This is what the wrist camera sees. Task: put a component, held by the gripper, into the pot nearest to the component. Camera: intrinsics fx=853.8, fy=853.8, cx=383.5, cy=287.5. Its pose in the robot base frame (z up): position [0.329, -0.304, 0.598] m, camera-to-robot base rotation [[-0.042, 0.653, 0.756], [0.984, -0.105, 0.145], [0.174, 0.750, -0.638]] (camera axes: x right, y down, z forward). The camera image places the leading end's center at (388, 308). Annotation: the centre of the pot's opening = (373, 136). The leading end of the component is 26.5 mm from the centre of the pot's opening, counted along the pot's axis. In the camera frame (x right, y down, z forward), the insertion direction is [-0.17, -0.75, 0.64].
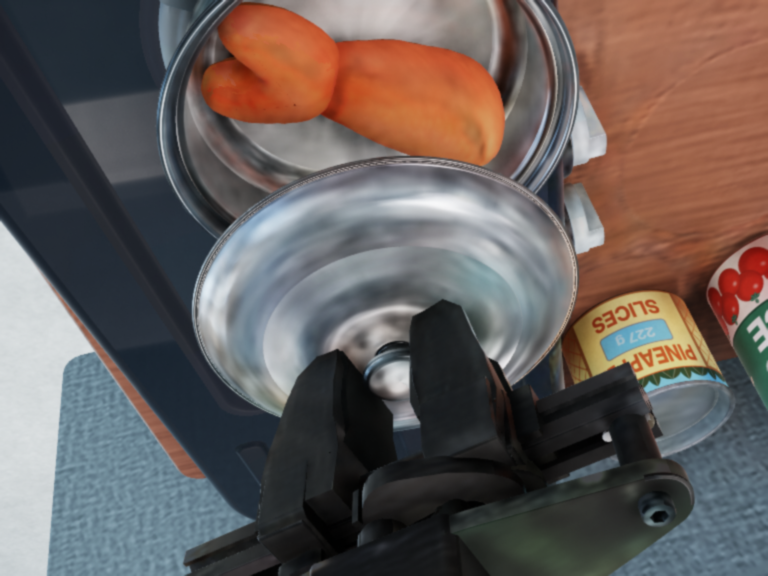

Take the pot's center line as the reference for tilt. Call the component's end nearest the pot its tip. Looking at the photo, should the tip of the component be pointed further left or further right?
It should be pointed further left.
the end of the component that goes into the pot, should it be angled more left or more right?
left
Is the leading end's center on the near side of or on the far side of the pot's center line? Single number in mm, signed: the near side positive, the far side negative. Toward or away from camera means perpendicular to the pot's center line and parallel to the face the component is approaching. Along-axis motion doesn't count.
-32
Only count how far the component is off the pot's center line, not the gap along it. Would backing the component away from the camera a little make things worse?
Yes
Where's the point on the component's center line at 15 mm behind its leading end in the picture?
(395, 354)
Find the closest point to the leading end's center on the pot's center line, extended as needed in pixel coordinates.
(393, 213)
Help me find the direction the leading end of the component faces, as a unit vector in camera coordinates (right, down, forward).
[-0.12, -0.70, 0.70]
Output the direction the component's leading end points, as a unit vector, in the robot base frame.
[0.08, 0.06, -1.00]
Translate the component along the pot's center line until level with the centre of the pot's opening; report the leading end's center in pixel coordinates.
(370, 232)
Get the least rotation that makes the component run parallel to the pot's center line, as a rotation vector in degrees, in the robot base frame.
[-3, 5, 0]
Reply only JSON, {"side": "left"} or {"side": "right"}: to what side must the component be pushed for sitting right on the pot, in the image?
{"side": "right"}
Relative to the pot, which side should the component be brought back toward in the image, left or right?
Right
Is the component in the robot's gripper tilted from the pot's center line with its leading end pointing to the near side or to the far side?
far side
